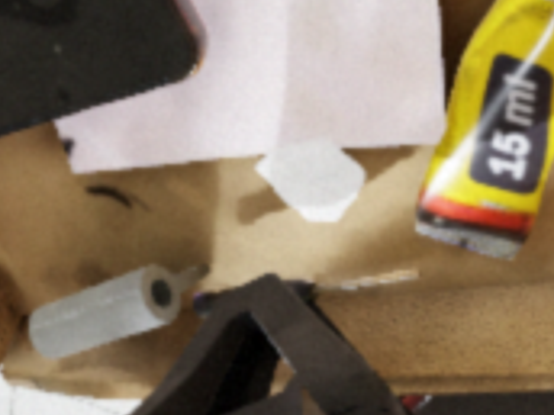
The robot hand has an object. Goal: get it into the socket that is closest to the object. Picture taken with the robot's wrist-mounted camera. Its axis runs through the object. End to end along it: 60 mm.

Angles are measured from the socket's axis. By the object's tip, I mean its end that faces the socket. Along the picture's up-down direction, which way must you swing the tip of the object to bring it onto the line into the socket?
Downward
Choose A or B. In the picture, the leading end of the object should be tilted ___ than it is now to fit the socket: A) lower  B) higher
A
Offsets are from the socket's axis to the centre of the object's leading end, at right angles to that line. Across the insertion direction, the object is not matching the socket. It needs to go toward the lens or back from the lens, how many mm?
Toward the lens, 7 mm.
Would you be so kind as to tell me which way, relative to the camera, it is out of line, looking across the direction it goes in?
Away from the camera
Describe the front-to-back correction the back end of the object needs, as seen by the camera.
Leaning away from the camera
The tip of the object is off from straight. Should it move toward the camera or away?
toward
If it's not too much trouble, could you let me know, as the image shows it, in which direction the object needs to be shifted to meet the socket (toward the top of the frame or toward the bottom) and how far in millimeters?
Toward the top of the frame, 6 mm
